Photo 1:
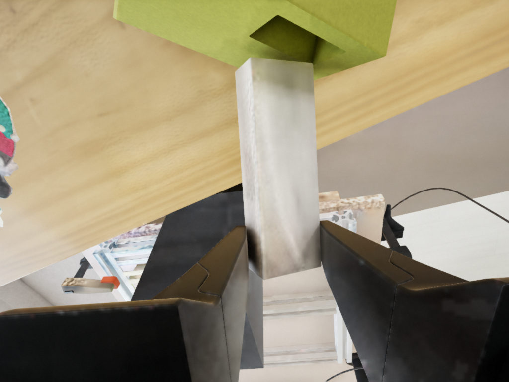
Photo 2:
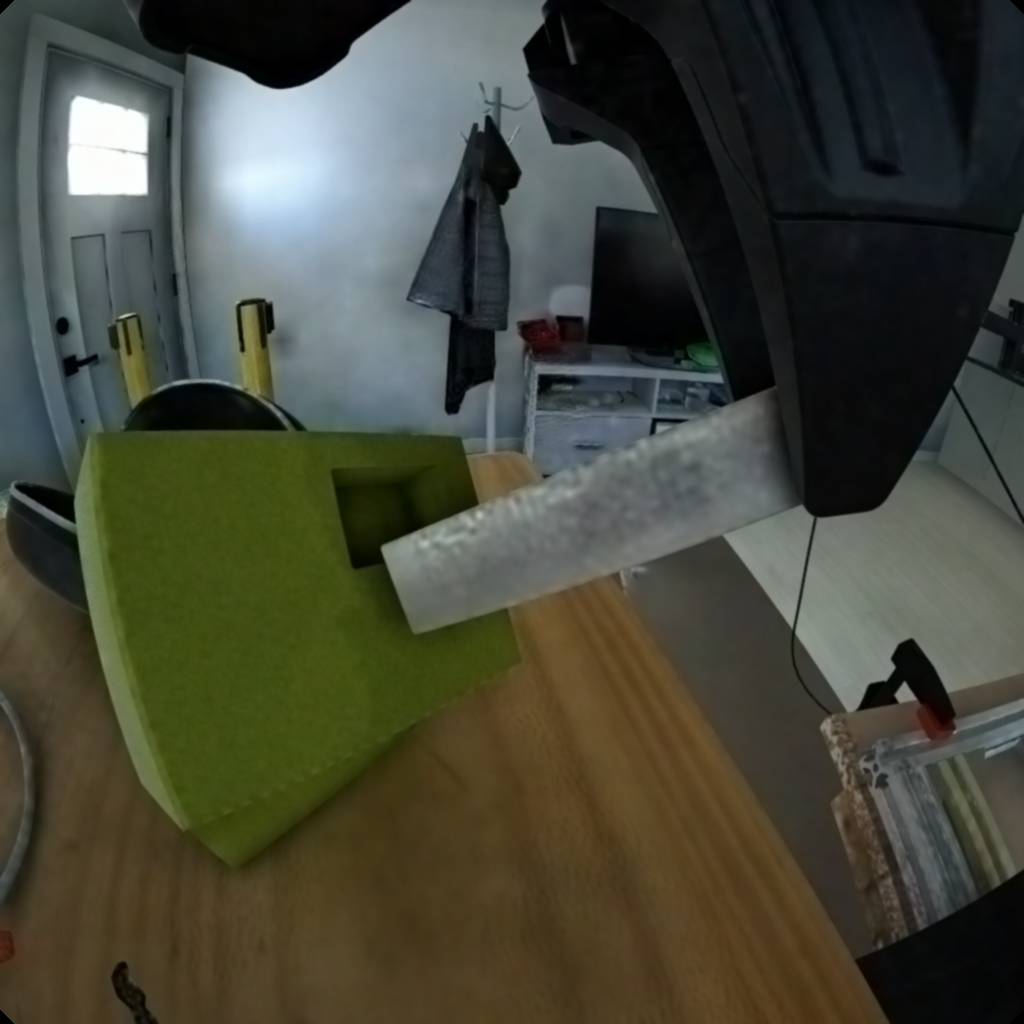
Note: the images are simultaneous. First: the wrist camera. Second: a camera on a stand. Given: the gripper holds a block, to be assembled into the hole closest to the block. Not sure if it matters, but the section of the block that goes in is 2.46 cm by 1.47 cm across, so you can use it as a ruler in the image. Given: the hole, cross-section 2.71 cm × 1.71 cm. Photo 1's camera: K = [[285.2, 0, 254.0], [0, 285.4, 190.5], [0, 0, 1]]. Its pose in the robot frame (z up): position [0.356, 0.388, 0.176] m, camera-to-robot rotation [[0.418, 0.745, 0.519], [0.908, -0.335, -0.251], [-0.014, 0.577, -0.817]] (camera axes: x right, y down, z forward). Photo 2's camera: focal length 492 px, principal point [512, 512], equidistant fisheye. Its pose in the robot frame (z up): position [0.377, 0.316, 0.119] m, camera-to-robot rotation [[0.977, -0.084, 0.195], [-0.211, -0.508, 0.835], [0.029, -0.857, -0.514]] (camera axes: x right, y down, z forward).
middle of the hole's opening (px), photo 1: [297, 44]
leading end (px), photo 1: [273, 66]
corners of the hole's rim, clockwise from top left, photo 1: [248, 36], [277, 14], [346, 51], [311, 65]
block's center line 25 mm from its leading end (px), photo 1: [277, 137]
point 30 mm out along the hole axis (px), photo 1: [280, 136]
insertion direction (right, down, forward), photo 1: [0.18, -0.98, -0.04]
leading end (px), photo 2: [432, 574]
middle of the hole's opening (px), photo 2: [400, 511]
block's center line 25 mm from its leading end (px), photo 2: [564, 527]
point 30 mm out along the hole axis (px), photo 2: [534, 456]
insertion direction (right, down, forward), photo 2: [-0.78, 0.26, 0.56]
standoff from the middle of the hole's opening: 4.2 mm
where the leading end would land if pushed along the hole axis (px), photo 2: [416, 578]
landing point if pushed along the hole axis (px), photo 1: [275, 55]

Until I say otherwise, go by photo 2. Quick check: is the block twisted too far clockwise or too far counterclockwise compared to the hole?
counterclockwise

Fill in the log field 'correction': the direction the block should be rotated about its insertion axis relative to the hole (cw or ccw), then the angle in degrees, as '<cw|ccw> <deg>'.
cw 6

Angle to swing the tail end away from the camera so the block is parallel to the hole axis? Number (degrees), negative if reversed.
-14

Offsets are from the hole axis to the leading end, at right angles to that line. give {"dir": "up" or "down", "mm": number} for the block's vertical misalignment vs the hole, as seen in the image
{"dir": "down", "mm": 12.5}

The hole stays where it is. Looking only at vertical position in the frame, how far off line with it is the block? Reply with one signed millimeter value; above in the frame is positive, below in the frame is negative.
-12.5 mm

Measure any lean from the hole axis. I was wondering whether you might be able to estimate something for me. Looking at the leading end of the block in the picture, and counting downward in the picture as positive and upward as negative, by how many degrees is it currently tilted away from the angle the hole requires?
+3°

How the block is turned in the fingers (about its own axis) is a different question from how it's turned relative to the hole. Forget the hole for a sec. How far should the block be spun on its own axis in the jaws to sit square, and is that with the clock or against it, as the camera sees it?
22 degrees against the clock
